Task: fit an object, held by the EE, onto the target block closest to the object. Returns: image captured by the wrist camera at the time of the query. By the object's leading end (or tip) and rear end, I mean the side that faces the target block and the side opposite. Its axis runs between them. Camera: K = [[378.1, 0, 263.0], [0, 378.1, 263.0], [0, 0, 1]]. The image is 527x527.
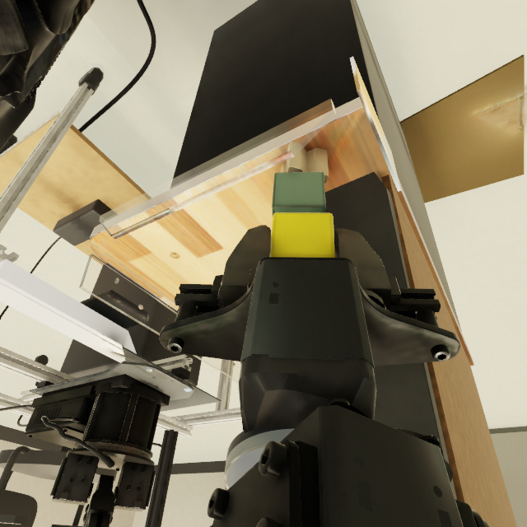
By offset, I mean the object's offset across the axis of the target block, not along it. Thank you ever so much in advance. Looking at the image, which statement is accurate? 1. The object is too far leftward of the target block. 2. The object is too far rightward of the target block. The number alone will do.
2
